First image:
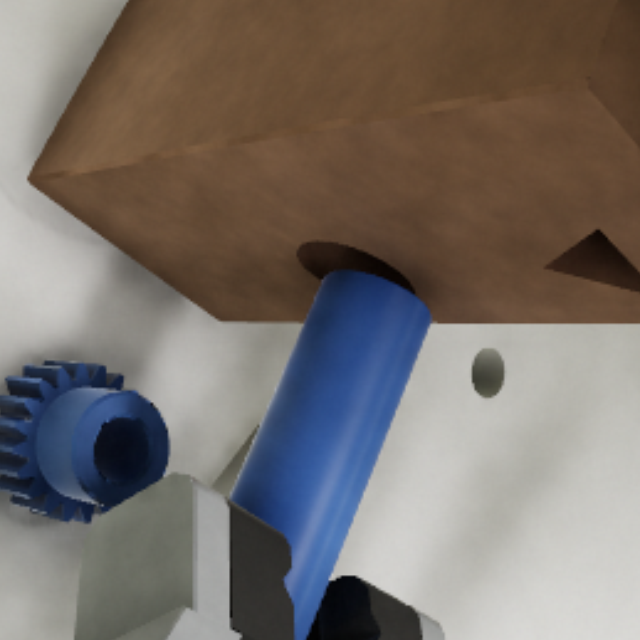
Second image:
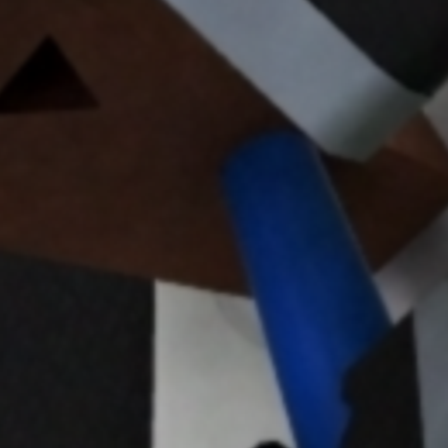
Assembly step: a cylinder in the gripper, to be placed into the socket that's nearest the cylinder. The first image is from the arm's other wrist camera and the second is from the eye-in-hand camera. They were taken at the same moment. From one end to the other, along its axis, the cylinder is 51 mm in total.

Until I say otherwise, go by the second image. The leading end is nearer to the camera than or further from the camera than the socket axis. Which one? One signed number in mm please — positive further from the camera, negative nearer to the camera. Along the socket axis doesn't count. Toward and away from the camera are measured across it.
-3.9
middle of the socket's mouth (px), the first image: (355, 274)
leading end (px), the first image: (378, 296)
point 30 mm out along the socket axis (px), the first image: (262, 491)
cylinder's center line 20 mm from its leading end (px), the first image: (319, 440)
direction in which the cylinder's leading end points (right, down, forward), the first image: [0.36, -0.86, 0.37]
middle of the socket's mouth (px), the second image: (270, 170)
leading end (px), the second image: (268, 164)
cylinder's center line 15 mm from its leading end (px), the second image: (301, 253)
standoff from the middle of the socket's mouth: 1.8 mm
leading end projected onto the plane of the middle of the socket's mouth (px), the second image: (265, 155)
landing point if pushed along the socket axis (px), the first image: (384, 283)
